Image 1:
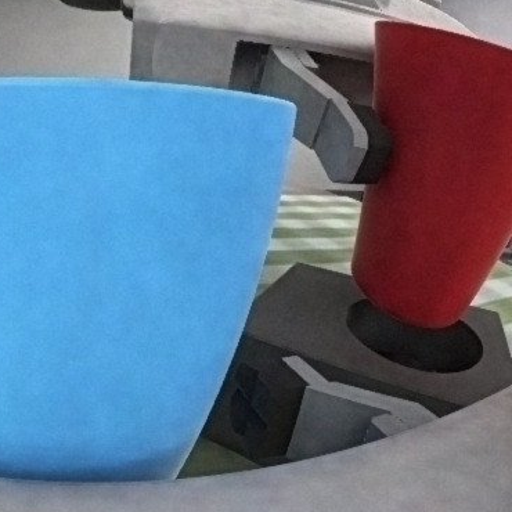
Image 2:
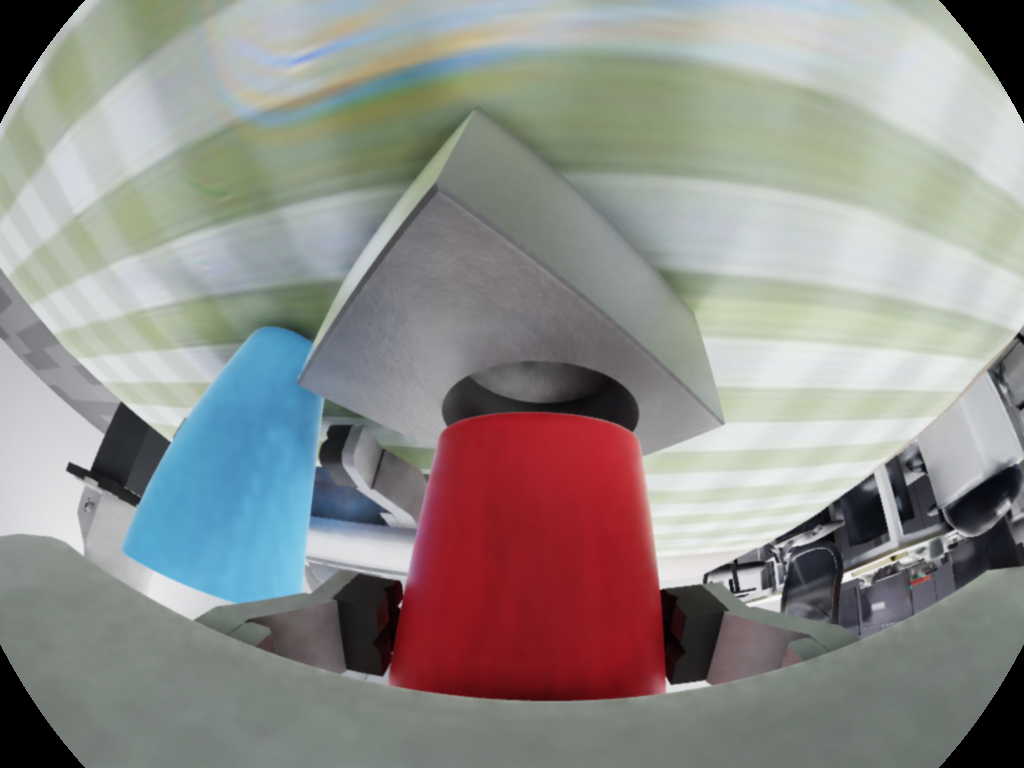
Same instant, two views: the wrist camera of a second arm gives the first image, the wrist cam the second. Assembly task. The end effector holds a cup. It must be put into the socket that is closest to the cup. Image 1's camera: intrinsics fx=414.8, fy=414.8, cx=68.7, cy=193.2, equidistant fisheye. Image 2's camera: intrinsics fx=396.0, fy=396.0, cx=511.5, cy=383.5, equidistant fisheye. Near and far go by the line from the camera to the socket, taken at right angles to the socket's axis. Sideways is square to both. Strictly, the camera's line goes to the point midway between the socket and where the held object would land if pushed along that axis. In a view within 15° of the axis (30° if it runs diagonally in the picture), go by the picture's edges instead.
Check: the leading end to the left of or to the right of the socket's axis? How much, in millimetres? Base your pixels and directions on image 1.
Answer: Left, 7.9 mm

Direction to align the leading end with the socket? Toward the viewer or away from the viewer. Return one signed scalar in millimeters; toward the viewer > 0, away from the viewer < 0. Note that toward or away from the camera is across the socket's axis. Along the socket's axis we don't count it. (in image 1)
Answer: 7.2

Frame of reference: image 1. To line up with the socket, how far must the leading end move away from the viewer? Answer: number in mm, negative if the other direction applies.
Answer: -7.2

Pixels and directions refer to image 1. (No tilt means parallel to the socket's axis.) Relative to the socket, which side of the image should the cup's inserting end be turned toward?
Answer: Right

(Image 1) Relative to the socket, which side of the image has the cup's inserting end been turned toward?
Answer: Left

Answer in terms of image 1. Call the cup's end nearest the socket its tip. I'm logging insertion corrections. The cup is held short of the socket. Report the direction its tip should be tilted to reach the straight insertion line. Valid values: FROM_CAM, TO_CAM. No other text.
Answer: TO_CAM

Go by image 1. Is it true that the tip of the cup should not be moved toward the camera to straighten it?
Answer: No
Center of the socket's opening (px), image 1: (415, 329)
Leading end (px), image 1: (407, 287)
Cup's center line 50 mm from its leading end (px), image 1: (455, 148)
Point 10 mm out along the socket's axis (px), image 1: (424, 302)
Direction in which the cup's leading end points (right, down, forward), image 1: [-0.01, 0.91, 0.41]
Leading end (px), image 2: (539, 441)
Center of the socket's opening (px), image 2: (540, 423)
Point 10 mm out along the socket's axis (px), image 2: (538, 455)
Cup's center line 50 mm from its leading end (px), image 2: (529, 652)
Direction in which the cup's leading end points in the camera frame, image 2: [0.05, -0.92, 0.38]
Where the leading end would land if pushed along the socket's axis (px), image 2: (540, 402)
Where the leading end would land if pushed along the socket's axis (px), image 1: (398, 316)

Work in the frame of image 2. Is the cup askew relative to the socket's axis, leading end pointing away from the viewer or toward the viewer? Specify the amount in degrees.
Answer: Toward, 13°

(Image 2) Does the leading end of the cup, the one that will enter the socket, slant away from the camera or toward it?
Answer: toward
